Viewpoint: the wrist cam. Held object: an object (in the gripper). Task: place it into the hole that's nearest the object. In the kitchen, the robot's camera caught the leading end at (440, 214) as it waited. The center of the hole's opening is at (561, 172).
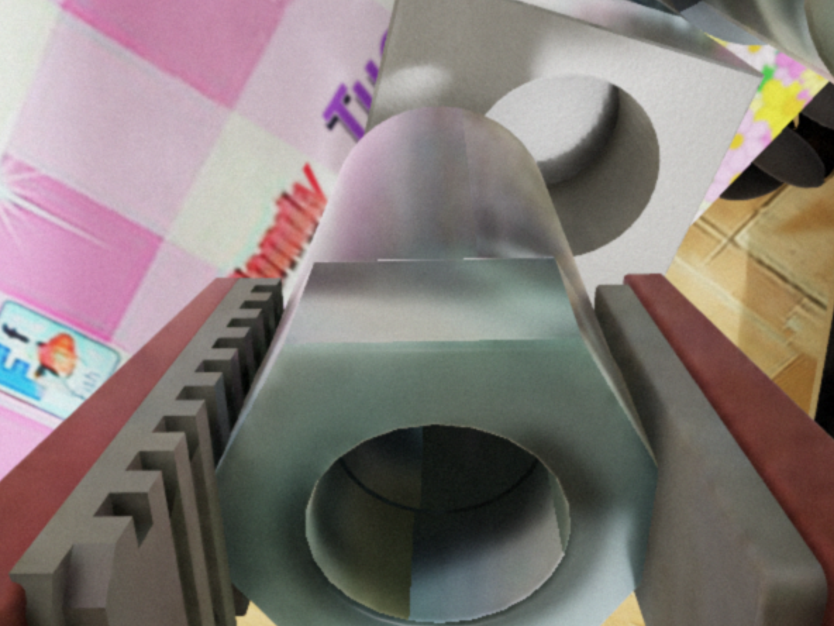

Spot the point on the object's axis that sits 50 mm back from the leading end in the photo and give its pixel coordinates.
(438, 414)
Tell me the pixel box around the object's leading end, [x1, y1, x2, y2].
[332, 106, 546, 308]
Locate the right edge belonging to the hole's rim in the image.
(660, 154)
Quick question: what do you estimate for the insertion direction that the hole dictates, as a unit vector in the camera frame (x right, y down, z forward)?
[0.00, -0.52, 0.86]
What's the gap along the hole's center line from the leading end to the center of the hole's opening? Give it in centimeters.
2.39 cm
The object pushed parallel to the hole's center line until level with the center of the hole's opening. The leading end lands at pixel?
(441, 157)
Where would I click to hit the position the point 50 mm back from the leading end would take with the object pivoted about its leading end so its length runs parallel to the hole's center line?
(434, 443)
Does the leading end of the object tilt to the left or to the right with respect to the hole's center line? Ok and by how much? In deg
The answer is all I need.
Left, 1°
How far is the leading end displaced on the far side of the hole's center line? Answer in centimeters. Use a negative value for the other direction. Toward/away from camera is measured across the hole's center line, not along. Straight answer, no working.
-0.68
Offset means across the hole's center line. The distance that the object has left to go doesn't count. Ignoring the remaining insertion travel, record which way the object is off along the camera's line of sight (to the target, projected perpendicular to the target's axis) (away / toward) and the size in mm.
Toward, 6.8 mm
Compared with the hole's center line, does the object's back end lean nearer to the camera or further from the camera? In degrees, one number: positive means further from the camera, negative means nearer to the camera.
-4
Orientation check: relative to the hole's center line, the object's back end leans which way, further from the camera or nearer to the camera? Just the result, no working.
Nearer
